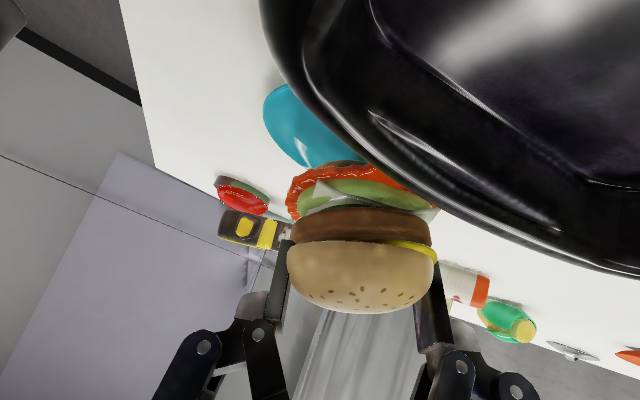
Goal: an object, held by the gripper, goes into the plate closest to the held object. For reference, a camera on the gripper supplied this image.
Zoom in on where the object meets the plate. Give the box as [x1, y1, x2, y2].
[200, 20, 540, 360]
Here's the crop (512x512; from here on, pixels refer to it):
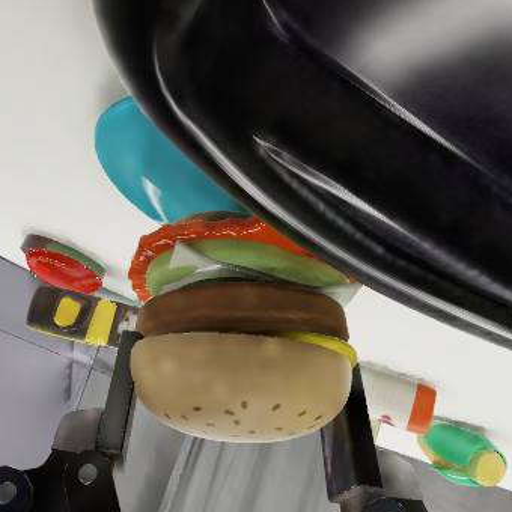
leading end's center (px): (224, 243)
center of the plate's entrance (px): (228, 206)
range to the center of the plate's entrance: 14.4 cm
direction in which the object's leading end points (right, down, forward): [0.07, -0.90, 0.43]
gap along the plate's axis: 7.9 mm
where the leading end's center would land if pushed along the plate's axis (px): (231, 224)
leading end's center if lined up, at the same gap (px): (220, 226)
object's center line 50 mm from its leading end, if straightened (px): (170, 374)
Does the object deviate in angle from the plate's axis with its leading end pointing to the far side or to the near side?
far side
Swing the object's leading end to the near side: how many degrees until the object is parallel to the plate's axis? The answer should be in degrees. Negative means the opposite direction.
9.8
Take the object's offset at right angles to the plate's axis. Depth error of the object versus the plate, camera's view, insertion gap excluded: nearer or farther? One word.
farther
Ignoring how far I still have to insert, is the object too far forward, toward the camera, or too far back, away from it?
It's too far back.
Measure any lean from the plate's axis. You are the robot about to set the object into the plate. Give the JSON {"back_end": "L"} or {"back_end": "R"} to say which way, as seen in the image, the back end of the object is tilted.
{"back_end": "R"}
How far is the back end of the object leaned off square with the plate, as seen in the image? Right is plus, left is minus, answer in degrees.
17.7°
